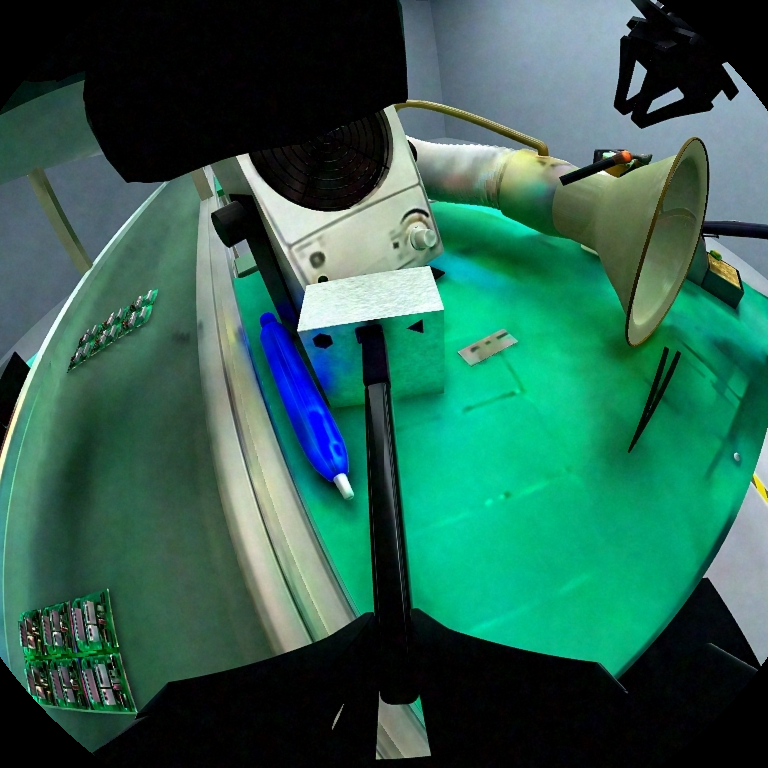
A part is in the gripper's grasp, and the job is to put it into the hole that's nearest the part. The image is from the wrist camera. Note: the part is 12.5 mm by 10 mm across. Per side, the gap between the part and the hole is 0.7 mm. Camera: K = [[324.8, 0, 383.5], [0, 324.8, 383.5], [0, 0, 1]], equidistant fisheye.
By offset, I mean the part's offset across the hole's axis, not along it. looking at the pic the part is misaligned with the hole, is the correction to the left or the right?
to the left

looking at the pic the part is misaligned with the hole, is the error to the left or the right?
to the right

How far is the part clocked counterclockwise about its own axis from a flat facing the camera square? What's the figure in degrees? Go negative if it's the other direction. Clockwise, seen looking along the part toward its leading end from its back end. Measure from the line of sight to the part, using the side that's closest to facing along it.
12

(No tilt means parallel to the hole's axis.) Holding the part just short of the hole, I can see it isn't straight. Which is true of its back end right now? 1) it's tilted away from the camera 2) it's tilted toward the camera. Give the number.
2

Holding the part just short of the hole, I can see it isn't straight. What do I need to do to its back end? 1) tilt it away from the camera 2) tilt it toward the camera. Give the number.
1
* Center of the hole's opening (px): (369,333)
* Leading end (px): (373,337)
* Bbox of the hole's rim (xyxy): [355, 324, 383, 342]
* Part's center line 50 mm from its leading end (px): (378,406)
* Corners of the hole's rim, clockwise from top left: (355,328), (380,324), (383,339), (359,342)
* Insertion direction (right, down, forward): [-0.06, -0.77, 0.63]

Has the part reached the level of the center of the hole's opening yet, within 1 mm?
Yes
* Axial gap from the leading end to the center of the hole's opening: 0.9 mm
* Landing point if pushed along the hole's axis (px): (373,336)
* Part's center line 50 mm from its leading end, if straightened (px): (378,410)
